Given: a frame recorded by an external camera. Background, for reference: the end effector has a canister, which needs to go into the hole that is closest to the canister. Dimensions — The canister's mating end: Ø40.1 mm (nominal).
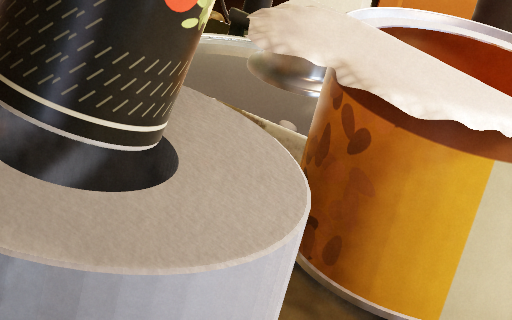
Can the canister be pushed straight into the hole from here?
No. Tilt the canister's tail end 9° left and 7° closer to the camera, pivoting on its leading end. Move the canister 3.5 mm right and 1.3 mm closer to the camera. Then slide it straight in.
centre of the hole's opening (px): (79,141)
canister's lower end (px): (68,106)
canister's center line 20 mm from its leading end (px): (102,15)
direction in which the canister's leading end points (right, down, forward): [-0.38, 0.88, 0.27]
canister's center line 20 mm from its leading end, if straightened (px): (86,14)
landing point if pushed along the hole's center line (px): (62,135)
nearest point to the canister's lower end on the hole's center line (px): (84,112)
